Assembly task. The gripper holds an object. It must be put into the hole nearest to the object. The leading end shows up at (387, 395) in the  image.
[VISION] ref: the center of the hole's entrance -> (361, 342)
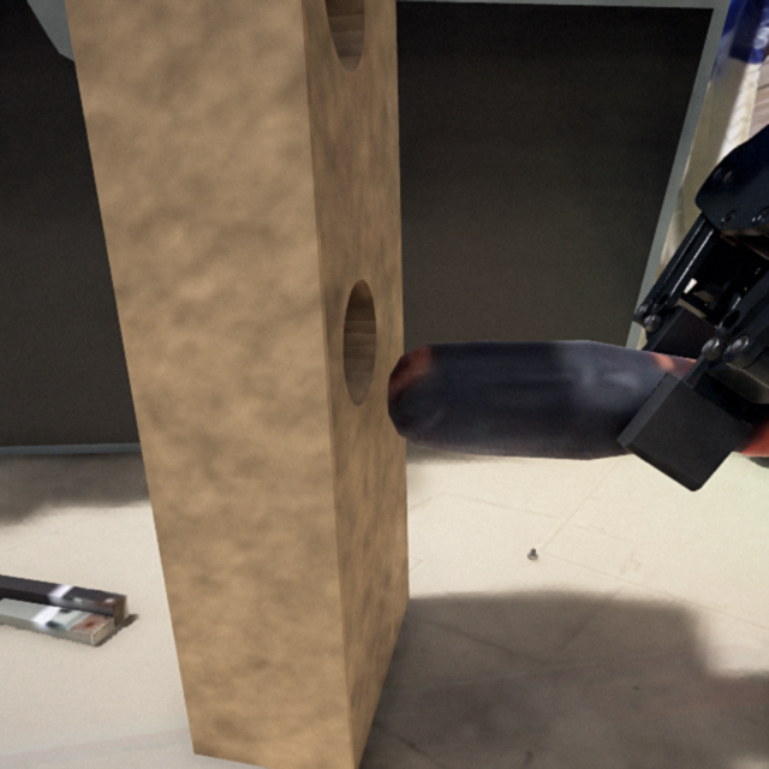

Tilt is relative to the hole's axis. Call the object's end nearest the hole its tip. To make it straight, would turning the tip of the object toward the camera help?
No

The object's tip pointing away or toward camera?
toward

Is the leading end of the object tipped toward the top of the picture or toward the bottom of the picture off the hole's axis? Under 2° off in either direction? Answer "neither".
neither

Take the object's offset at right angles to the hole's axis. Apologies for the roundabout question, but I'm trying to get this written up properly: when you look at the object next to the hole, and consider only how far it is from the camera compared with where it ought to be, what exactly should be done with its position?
Move it closer to the camera

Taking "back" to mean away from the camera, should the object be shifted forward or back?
forward

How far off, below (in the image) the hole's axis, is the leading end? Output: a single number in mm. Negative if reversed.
12.3
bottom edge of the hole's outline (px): (358, 406)
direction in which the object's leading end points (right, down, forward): [-0.99, -0.02, 0.10]
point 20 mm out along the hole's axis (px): (445, 345)
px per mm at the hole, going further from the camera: 1.1
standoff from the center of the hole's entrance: 5.2 mm
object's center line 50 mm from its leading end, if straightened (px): (601, 406)
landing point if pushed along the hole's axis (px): (367, 394)
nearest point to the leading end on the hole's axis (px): (382, 343)
